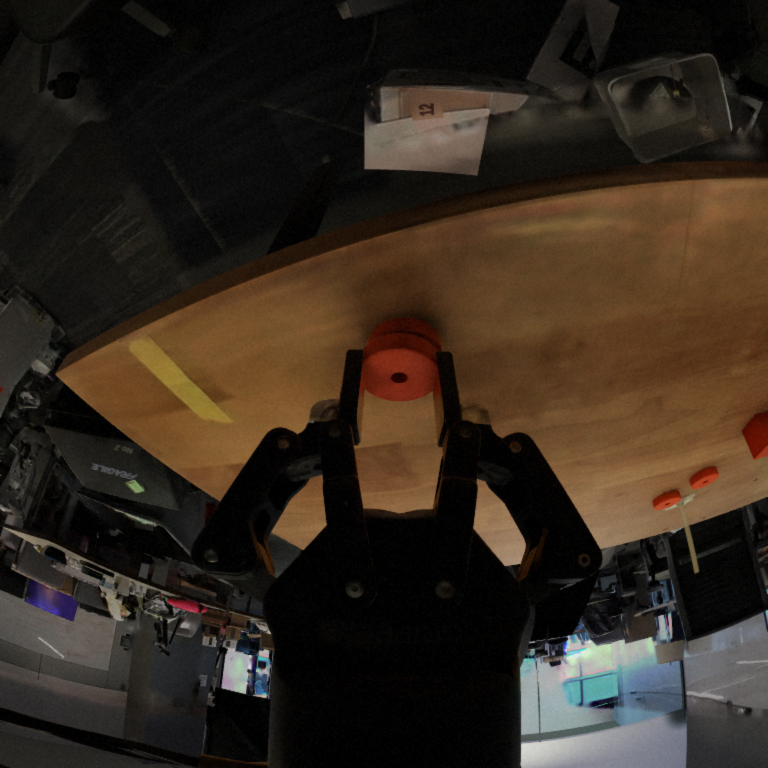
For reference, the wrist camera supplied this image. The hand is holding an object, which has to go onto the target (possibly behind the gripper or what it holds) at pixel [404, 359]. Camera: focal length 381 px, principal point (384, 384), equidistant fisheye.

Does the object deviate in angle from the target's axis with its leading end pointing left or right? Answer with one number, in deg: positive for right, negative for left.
0
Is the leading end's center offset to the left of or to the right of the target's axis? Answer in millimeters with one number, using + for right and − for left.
-2
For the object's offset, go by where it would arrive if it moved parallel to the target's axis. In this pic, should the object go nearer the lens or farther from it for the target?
Farther
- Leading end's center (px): (399, 360)
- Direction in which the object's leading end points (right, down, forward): [0.03, -0.78, 0.62]
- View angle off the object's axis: 48°
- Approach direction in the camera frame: [0.03, -0.77, 0.64]
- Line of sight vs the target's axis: 47°
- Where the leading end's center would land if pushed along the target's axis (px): (399, 353)
